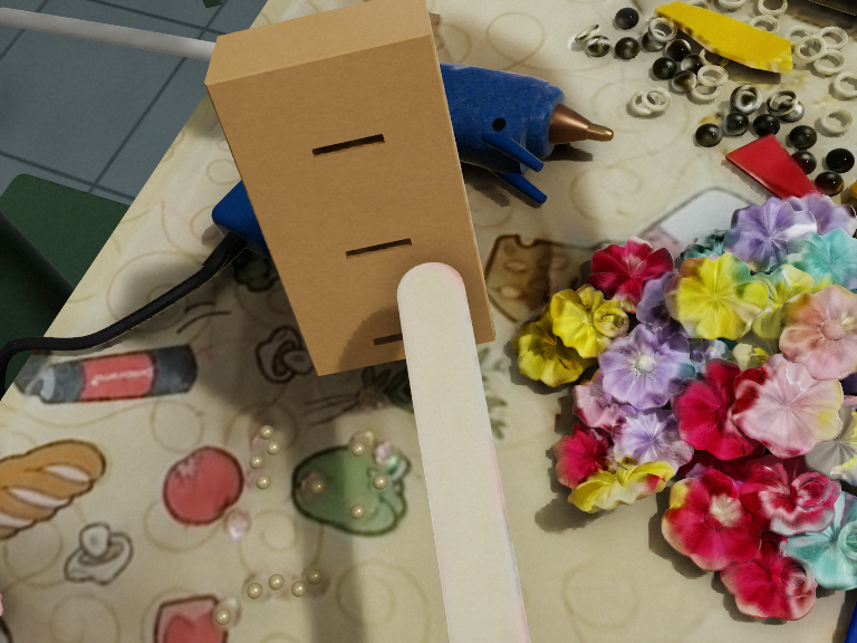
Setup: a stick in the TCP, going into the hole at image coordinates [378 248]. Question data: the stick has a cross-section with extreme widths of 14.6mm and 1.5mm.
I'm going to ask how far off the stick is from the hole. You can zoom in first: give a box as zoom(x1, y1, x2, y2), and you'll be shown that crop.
zoom(270, 130, 650, 510)
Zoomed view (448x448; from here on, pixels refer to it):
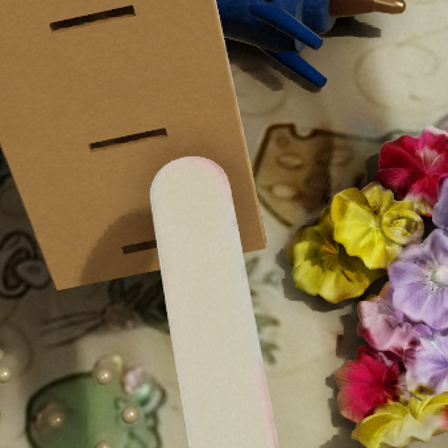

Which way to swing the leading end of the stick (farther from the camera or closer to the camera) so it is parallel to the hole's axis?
farther

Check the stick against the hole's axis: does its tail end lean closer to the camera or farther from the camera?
farther

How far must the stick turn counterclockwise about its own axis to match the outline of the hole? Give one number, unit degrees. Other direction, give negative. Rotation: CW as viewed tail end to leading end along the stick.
0.4

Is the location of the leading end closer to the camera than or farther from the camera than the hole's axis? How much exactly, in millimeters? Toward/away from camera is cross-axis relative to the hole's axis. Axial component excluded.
2.4 mm closer

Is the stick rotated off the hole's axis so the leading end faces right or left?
left

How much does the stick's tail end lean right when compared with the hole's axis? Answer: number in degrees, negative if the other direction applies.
3.9

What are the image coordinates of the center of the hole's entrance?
(127, 140)

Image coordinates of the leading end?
(184, 158)

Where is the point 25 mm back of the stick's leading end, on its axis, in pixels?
(205, 283)

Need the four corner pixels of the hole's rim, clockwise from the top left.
(87, 143), (165, 127), (167, 136), (90, 152)

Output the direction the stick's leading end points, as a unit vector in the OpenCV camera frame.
[-0.15, -0.89, 0.43]

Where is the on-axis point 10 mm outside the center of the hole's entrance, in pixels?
(129, 170)

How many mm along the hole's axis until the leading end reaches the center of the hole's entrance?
10.8 mm

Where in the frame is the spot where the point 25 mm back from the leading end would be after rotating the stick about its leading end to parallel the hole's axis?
(194, 245)

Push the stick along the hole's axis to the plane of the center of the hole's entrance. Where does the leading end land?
(180, 125)

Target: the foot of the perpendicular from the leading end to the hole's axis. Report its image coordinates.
(129, 173)
